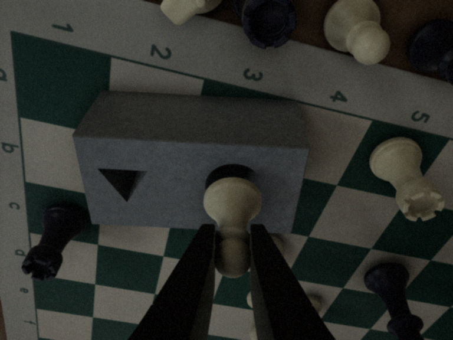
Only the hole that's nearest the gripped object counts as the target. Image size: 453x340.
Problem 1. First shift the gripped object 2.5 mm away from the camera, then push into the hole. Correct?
Yes. It's already straight, so go ahead.
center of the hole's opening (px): [233, 186]
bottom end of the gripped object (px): [232, 197]
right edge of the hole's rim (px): [261, 186]
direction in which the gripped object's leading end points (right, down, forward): [0.01, -0.62, 0.78]
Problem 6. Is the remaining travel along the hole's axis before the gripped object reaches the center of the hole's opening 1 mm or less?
no
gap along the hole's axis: 9.4 mm
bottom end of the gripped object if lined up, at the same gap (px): [233, 203]
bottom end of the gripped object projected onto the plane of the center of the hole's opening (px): [232, 181]
